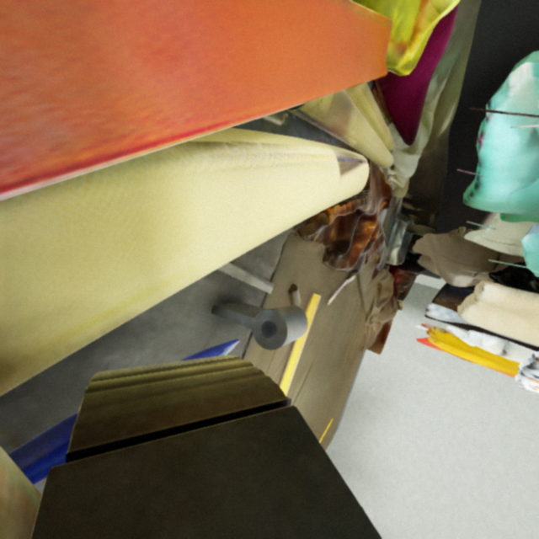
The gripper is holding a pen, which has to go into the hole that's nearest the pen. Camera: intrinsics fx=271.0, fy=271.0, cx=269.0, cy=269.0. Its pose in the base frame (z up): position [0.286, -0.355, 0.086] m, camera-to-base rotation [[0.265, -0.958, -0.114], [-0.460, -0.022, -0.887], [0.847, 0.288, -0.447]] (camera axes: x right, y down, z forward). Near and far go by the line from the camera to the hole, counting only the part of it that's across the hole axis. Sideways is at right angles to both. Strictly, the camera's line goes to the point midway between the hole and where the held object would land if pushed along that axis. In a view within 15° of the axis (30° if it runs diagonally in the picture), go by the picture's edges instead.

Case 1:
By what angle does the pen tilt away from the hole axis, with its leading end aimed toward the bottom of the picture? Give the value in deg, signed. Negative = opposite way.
-8
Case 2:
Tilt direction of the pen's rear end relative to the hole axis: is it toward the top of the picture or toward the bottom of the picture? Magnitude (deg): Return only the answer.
8° down
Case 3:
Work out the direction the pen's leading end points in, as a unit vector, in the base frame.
[0.18, -0.98, 0.02]
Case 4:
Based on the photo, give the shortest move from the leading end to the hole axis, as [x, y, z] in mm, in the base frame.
[0.4, 0.0, 0.0]
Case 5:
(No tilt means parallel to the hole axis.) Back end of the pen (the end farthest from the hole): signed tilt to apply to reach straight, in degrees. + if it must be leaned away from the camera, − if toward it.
-8°
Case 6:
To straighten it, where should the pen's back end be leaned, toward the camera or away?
It should be leaned toward the camera.
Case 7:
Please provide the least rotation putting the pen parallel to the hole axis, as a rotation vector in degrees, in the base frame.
[1, 0, -12]
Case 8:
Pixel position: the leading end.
(238, 340)
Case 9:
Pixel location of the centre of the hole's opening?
(269, 329)
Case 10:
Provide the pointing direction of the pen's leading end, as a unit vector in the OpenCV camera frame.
[0.52, -0.14, 0.84]
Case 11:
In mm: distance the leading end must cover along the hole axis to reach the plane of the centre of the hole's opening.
27.3 mm
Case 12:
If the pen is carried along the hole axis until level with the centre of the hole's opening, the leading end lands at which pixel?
(268, 330)
